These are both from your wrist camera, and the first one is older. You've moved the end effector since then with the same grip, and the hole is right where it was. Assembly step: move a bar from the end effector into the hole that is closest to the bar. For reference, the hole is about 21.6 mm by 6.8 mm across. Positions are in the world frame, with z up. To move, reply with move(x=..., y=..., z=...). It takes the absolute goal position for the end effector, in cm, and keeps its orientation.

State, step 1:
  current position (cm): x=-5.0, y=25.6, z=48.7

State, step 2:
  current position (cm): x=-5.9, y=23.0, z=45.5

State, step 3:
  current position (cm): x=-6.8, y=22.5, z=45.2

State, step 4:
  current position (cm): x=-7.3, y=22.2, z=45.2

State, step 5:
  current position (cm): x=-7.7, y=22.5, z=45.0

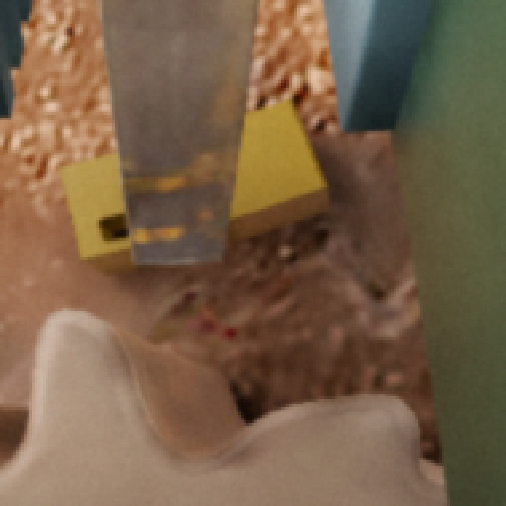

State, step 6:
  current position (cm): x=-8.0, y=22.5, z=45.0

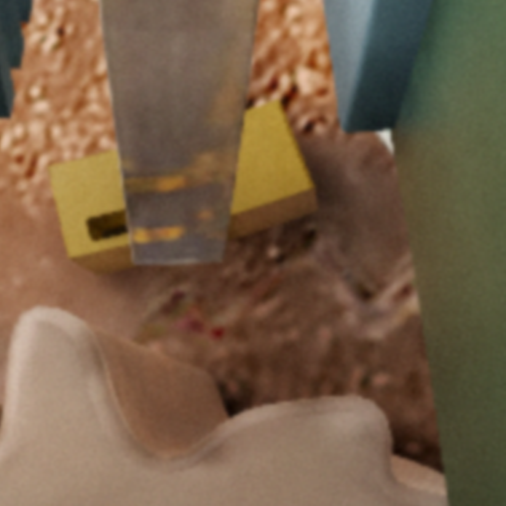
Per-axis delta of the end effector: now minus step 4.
x=-0.7, y=0.3, z=-0.2
